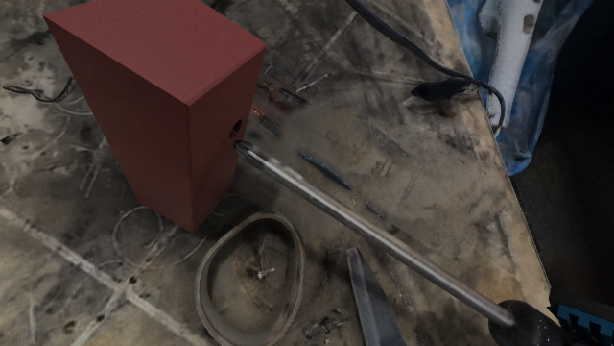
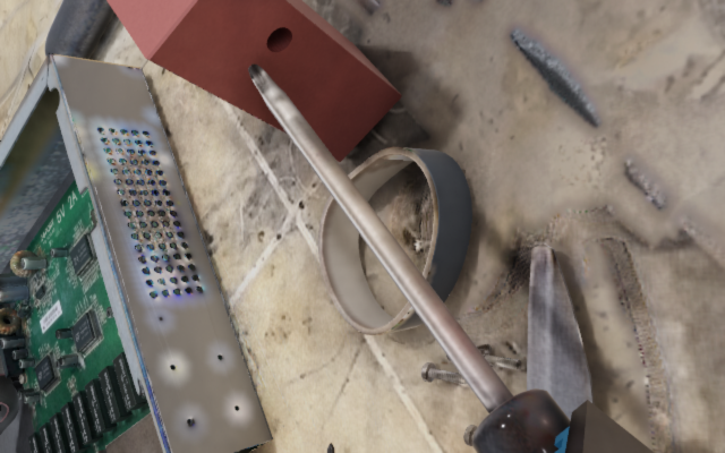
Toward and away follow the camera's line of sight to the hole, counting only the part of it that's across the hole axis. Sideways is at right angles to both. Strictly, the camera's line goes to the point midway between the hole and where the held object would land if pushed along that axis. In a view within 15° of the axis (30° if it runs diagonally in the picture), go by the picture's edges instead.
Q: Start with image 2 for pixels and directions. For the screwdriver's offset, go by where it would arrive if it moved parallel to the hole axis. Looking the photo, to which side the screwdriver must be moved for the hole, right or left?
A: Right

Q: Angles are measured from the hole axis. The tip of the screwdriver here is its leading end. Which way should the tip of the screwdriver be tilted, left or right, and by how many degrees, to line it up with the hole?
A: Left, 2 degrees

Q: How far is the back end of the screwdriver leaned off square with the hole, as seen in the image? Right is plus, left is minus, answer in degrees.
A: -2°
